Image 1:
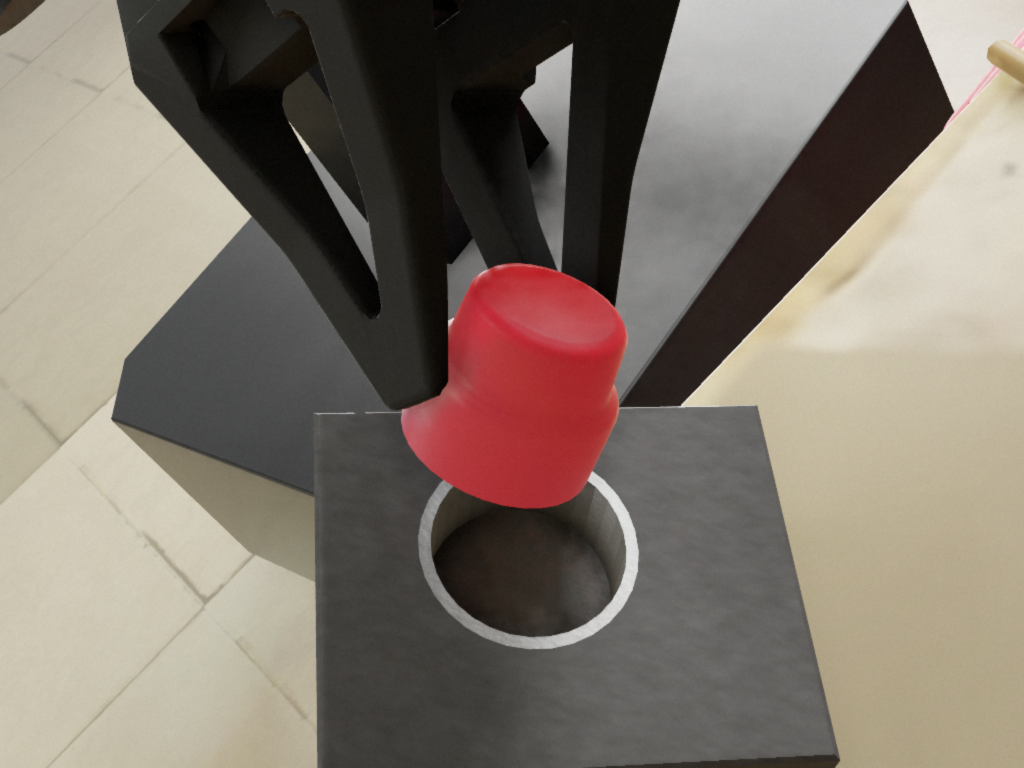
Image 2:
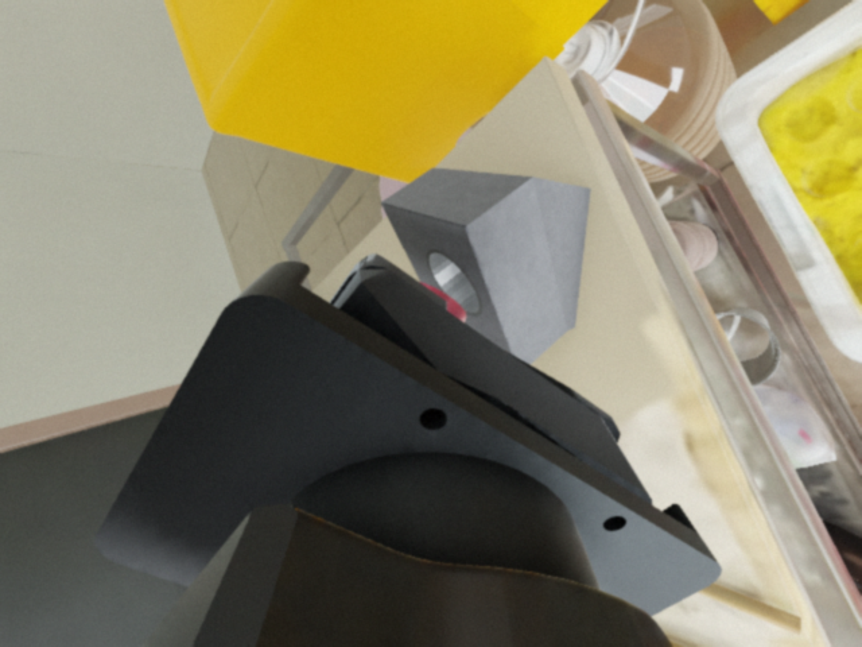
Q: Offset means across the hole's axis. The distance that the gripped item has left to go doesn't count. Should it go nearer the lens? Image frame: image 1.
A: Yes

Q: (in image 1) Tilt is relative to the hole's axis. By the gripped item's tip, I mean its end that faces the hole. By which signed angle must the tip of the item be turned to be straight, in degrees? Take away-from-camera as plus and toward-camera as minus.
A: +19°

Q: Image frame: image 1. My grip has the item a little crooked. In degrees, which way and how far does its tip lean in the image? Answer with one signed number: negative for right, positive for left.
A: 11°

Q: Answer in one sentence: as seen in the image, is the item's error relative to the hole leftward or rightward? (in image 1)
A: Its error is leftward.

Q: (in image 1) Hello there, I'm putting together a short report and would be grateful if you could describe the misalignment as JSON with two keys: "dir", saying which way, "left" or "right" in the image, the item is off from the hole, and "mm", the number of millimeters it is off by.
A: {"dir": "left", "mm": 9}

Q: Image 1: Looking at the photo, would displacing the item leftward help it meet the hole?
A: No
